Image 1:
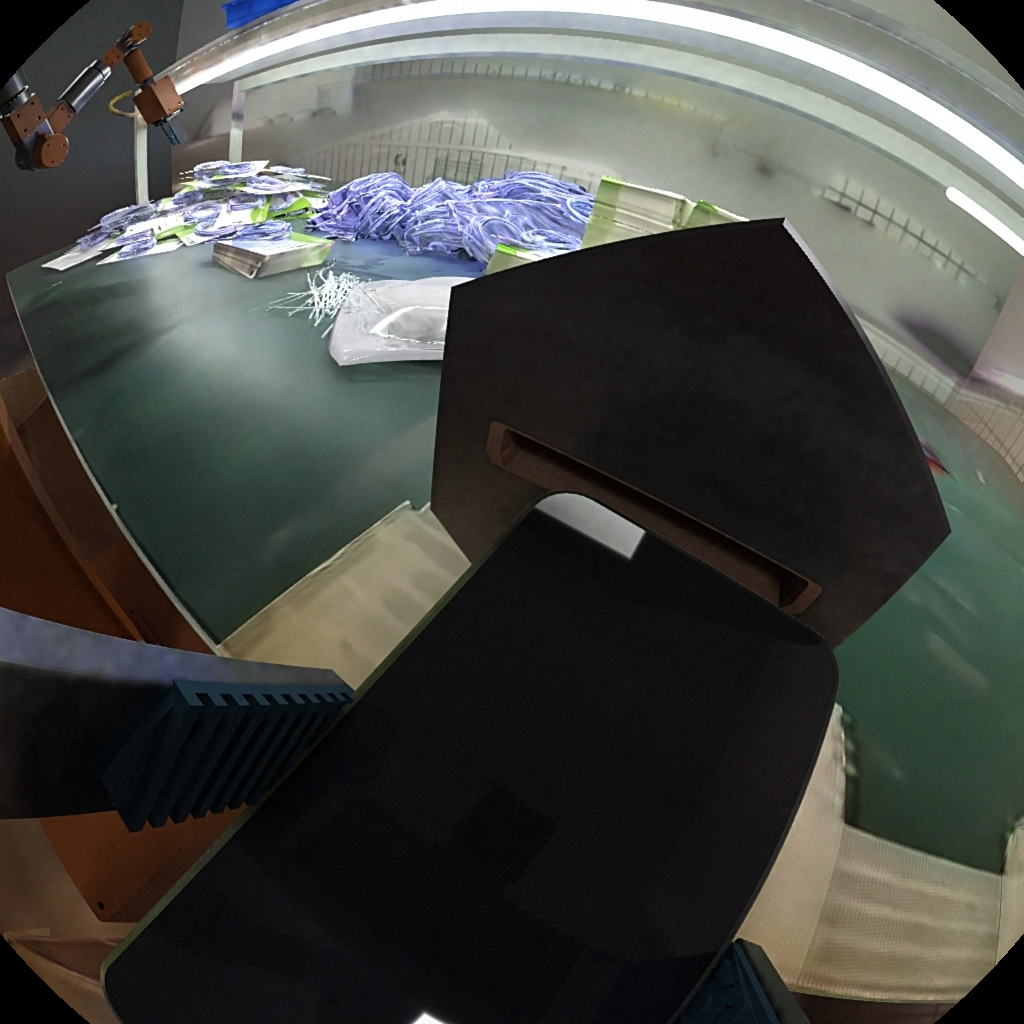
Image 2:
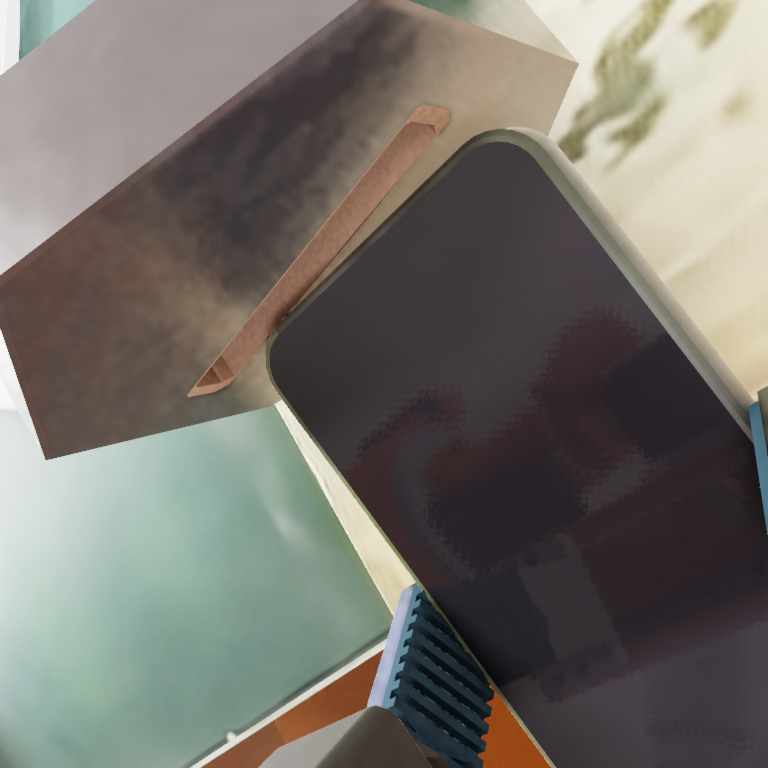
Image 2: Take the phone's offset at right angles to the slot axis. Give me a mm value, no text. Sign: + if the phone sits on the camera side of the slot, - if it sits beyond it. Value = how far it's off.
6.4
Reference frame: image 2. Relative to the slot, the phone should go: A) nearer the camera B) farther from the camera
B
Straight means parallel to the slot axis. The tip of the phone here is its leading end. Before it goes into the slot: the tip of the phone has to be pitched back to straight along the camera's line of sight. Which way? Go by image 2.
Away from the lens
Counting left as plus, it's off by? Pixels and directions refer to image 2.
-14.1 mm
